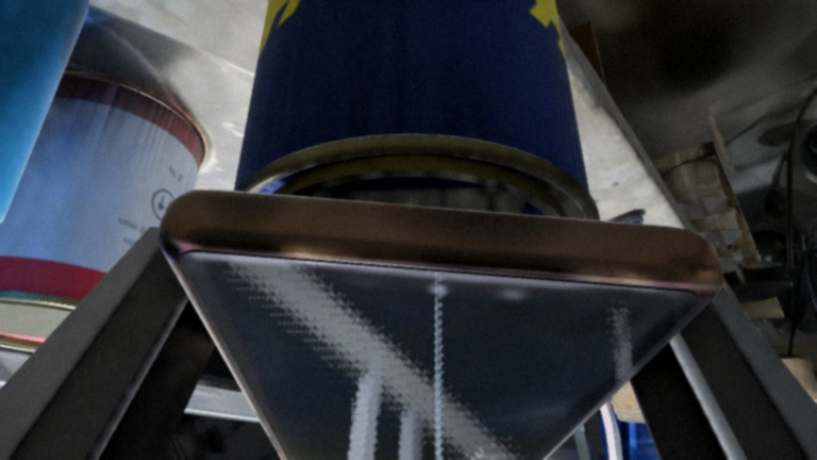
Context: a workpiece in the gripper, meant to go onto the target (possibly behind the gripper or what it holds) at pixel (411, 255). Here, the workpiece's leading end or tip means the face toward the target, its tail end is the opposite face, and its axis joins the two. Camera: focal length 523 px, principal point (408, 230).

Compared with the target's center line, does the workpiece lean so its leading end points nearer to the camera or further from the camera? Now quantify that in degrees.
Further, 10°
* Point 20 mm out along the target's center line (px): (410, 318)
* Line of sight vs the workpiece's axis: 71°
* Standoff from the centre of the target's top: 42.8 mm
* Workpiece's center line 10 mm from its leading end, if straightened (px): (412, 440)
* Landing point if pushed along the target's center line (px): (412, 253)
